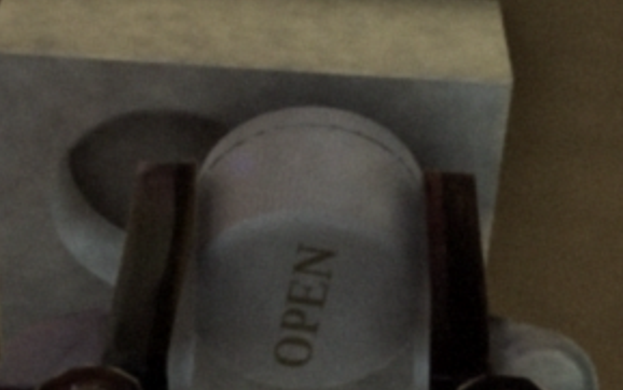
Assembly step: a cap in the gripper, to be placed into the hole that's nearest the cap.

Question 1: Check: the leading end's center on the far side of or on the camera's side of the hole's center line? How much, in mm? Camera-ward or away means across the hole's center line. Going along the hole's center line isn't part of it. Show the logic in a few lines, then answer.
Leading end at x=311, y=200, hole at x=167, y=207
Gap along the axis ≈ 2.9 mm
Pushed straight in, it lands at x=311, y=188
Its miss has a component of 35.6 px towards the camera
Scale that way ≈ 5.98 px/mm
Offset = 35.6 / 5.98 = 6.0 mm
Answer: camera's side, 6.0 mm

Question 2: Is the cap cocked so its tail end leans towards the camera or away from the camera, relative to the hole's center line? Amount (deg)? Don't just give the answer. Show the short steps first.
Leading end at x=311, y=200
20 mm back along its center line: x=305, y=300
If it were straight, that would be at x=306, y=292
The difference has a component of 8.2 px away from the camera
At about 6.4 px/mm, that's 8.2 / 6.4 = 1.3 mm
Its tail end leans asin(1.3 / 20) = 4° that way, so its leading end points towards the camera
Answer: away, 4°

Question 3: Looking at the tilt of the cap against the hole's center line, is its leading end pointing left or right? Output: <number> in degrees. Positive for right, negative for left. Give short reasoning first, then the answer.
Leading end at x=311, y=200
20 mm back along its center line: x=305, y=300
If it were straight, that would be at x=306, y=292
The difference has a component of 0.0 px left
At about 8.08 px/mm, that's 0.0 / 8.08 = 0.0 mm
Its tail end leans asin(0.0 / 20) = 0° that way
Answer: 0

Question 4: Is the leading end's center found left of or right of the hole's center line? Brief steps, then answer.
Leading end at x=311, y=200, hole at x=167, y=207
Gap along the axis ≈ 2.9 mm
Pushed straight in, it lands at x=311, y=188
Its miss has a component of 140.7 px right
Scale that way ≈ 7.3 px/mm
Offset = 140.7 / 7.3 = 19.3 mm
Answer: right
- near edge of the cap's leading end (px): x=326, y=106
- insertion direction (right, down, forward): [-0.02, -0.50, 0.86]
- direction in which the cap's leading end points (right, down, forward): [-0.01, -0.56, 0.83]
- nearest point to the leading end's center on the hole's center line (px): x=165, y=219
